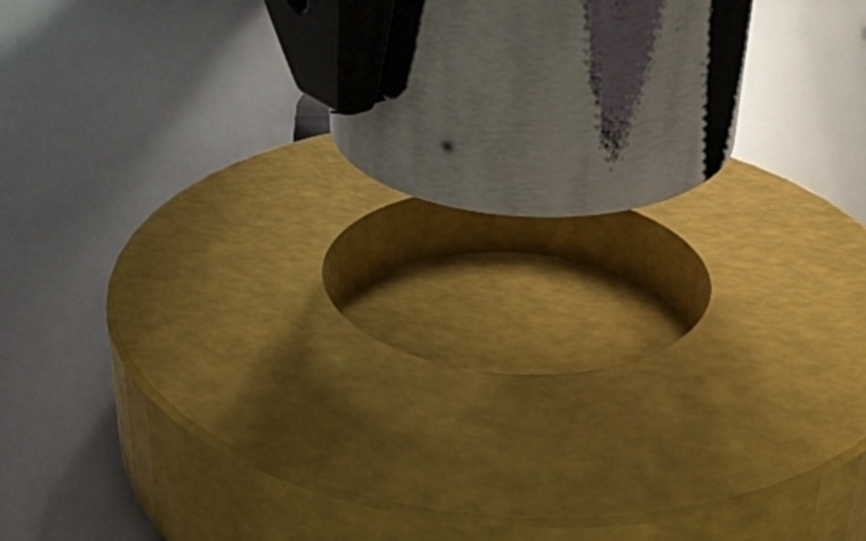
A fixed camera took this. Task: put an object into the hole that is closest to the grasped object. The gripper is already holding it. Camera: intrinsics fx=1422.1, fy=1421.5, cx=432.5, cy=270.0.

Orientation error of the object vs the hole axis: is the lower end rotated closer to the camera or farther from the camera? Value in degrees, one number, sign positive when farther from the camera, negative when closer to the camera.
+2

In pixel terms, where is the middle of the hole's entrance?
[515, 269]

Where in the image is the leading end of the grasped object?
[531, 120]

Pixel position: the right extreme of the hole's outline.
[710, 280]

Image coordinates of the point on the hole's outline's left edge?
[324, 258]

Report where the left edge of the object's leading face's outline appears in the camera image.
[331, 112]

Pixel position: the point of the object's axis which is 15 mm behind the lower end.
[535, 33]

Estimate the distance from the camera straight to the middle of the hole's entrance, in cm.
24.5 cm

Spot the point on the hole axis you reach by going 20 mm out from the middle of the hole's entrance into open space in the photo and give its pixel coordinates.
[521, 163]

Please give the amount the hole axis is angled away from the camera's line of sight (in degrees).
61°

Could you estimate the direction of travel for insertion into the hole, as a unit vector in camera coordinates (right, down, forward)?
[-0.02, 0.88, 0.48]

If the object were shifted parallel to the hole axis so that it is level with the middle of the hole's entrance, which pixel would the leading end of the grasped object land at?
[522, 269]

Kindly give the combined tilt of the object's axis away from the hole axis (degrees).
2°
